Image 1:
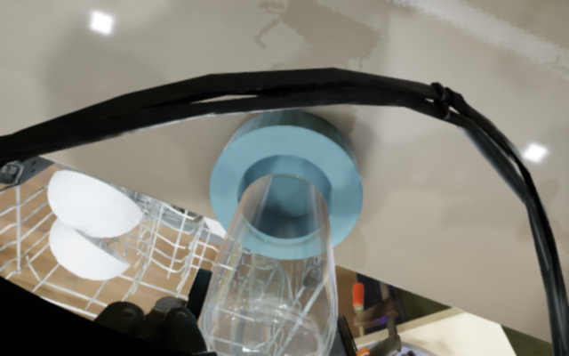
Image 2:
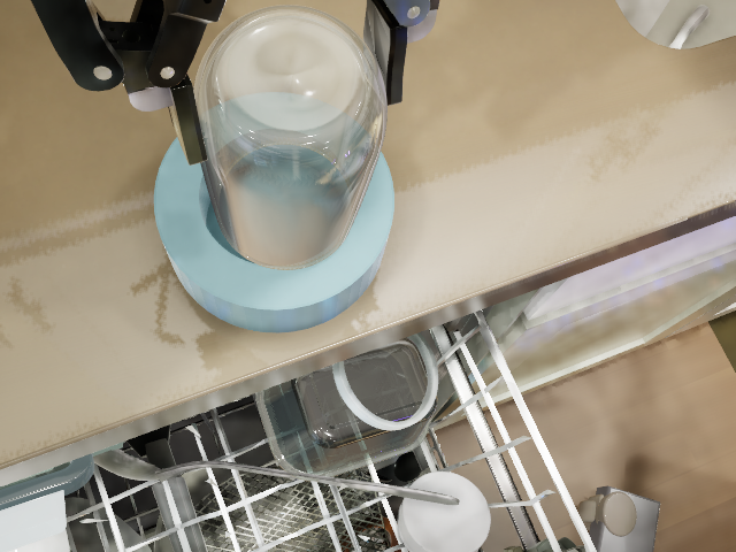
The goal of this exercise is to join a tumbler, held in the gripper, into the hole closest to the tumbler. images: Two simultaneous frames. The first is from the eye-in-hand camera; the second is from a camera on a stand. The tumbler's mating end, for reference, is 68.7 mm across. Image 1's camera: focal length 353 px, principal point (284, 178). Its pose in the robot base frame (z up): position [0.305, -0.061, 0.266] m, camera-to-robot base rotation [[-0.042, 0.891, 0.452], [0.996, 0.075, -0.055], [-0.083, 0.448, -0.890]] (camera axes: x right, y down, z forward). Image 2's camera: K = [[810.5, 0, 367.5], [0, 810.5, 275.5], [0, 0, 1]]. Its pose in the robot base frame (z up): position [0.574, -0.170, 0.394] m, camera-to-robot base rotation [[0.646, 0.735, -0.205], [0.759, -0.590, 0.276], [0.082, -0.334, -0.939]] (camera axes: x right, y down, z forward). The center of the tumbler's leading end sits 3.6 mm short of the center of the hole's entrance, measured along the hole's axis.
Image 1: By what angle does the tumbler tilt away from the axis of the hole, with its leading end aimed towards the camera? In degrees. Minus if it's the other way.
+2.9
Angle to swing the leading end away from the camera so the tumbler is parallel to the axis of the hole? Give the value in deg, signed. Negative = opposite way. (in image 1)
+2.9
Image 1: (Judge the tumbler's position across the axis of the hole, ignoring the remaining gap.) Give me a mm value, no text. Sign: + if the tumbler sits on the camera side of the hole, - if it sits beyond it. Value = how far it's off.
-8.2
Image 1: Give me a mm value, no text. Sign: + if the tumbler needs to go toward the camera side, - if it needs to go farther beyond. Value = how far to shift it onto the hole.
8.2
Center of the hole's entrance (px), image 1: (284, 199)
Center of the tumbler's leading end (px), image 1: (283, 211)
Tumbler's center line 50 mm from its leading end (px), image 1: (277, 257)
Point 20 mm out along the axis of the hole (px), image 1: (282, 213)
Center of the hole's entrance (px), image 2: (275, 195)
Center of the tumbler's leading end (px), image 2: (285, 204)
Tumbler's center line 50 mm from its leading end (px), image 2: (288, 158)
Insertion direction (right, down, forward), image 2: [-0.08, 0.33, 0.94]
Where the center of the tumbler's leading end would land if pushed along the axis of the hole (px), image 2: (285, 207)
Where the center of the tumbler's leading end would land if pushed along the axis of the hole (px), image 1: (284, 208)
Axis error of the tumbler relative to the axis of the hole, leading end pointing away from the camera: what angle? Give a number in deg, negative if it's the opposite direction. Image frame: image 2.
+2.2
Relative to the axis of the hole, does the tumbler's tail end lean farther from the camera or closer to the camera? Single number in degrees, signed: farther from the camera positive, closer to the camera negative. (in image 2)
-2.2
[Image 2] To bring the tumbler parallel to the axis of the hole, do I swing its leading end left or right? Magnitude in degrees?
Right, 1.9°
